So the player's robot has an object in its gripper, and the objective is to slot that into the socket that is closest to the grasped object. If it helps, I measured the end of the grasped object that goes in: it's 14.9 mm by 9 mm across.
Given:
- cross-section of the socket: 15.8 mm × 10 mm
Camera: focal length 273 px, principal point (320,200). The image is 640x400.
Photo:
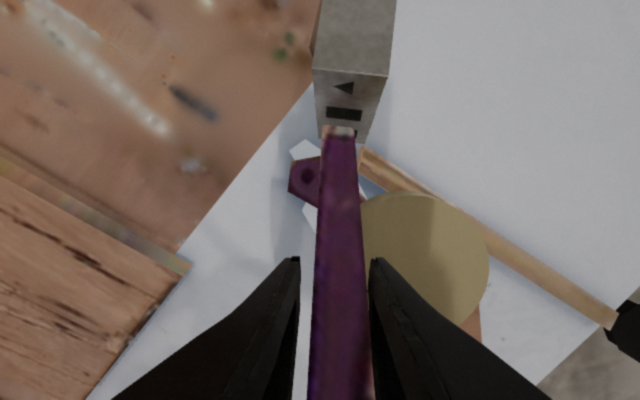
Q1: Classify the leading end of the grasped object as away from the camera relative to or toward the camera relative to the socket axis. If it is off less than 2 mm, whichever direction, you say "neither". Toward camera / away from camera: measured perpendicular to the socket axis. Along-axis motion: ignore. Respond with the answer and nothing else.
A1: Away

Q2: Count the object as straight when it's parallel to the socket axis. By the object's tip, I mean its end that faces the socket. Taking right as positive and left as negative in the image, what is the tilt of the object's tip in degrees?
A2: -7°

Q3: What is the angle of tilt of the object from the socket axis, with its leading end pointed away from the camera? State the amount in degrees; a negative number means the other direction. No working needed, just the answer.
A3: 13
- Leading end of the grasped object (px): (337,131)
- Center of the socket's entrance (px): (343,113)
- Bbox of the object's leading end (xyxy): [321, 124, 354, 138]
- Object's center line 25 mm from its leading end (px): (337,181)
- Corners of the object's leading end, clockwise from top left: (322,124), (354,126), (350,138), (321,137)
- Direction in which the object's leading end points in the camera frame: [0.02, -0.92, 0.39]
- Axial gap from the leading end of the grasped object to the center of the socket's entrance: 6.3 mm
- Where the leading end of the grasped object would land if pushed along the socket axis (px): (339,119)
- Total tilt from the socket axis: 15°
